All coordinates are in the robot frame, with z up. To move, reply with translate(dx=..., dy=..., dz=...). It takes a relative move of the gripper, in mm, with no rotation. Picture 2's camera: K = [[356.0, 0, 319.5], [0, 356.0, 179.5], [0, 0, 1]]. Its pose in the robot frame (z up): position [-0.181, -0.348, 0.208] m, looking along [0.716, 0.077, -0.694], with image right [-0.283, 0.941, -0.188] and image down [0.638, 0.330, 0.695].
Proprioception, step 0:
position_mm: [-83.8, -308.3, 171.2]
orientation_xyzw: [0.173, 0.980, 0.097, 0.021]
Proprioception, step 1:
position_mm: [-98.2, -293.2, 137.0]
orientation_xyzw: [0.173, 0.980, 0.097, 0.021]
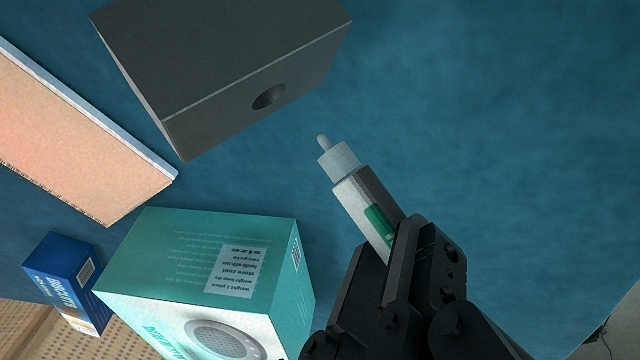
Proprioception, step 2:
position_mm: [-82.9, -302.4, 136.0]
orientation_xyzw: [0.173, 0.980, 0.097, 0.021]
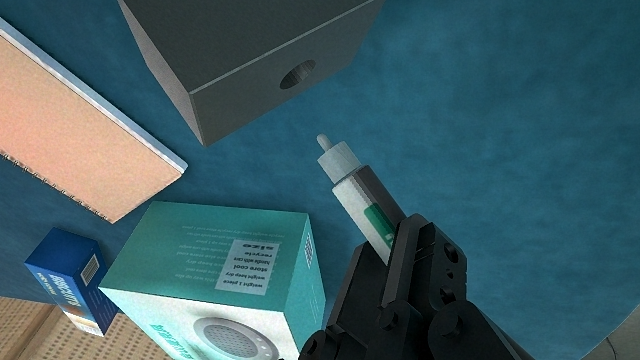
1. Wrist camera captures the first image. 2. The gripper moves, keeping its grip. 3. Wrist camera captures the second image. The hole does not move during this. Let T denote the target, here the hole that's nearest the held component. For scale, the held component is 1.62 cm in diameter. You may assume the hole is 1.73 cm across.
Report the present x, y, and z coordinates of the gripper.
[-82.9, -302.4, 136.0]
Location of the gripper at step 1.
[-98.2, -293.2, 137.0]
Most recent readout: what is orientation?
[0.173, 0.980, 0.097, 0.021]
